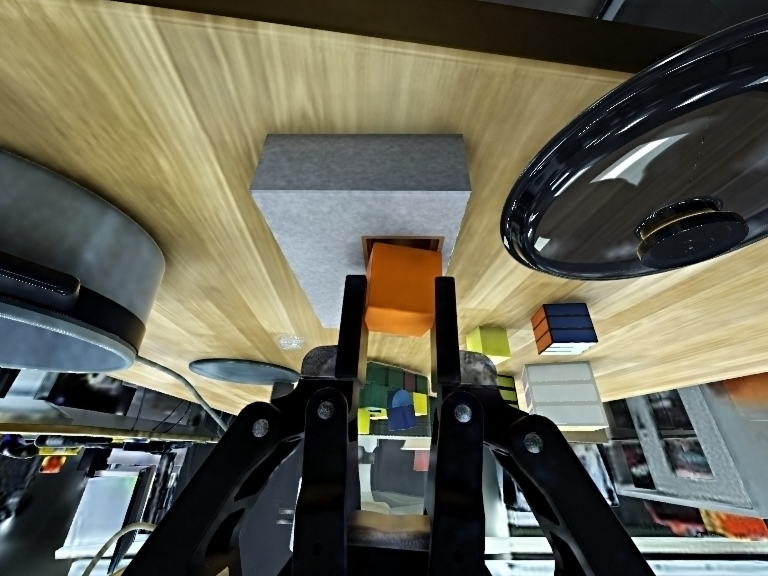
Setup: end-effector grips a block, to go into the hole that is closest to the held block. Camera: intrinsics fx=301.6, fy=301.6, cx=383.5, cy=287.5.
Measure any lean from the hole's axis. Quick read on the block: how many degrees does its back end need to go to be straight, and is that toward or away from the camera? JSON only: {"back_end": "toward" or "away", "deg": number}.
{"back_end": "toward", "deg": 2.7}

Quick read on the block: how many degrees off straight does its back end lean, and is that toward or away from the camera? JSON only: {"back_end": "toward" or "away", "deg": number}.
{"back_end": "away", "deg": 2.7}

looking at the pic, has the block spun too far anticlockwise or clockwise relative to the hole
clockwise

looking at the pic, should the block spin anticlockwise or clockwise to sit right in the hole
anticlockwise

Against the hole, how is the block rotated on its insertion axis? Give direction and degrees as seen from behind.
Clockwise 11.2°

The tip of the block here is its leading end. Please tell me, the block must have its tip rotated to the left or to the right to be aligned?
To the left.

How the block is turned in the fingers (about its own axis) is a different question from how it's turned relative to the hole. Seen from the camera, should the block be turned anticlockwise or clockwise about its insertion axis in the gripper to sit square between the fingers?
Anticlockwise
